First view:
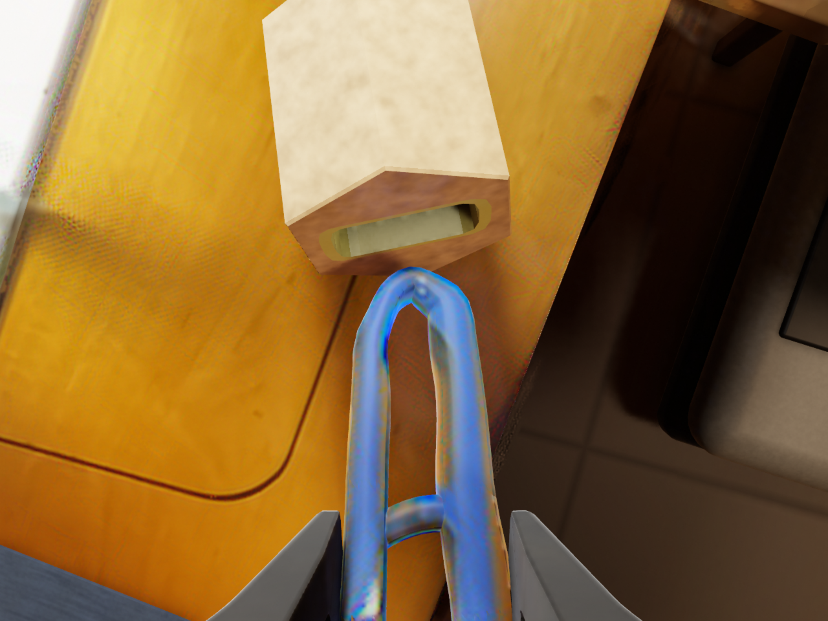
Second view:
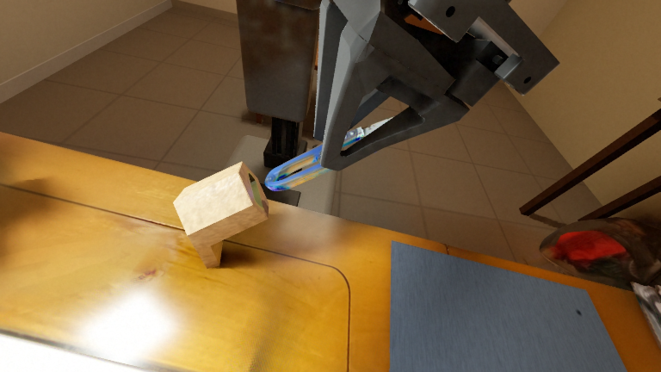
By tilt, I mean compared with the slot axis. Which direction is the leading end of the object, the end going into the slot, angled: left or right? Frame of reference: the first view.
right
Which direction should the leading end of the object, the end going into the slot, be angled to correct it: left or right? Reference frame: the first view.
left
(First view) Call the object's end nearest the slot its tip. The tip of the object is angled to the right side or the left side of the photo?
It is angled to the right side.
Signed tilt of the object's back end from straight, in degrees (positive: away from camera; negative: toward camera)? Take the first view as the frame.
-8°
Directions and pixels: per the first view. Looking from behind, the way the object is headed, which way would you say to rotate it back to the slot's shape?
Counterclockwise.
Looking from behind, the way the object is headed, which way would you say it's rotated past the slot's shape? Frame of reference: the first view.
Clockwise.
